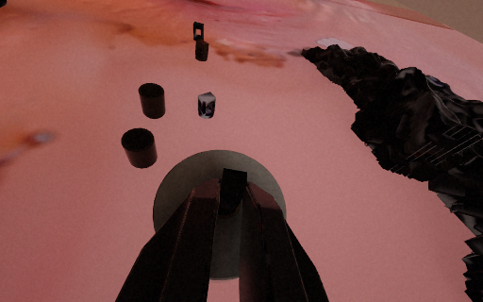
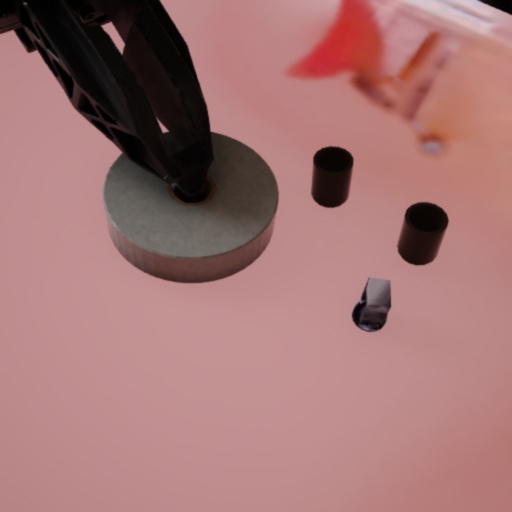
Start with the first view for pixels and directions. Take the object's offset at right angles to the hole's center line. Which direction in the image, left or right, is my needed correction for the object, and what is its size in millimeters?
Left, 2 mm
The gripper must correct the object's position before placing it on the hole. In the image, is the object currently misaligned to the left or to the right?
To the right
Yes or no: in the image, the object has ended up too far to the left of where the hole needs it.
No
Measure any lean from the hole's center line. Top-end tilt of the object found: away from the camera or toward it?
The top end is tilted 11° away from the camera.
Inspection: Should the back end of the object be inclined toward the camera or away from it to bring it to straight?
The back end should be inclined 11° toward the camera.
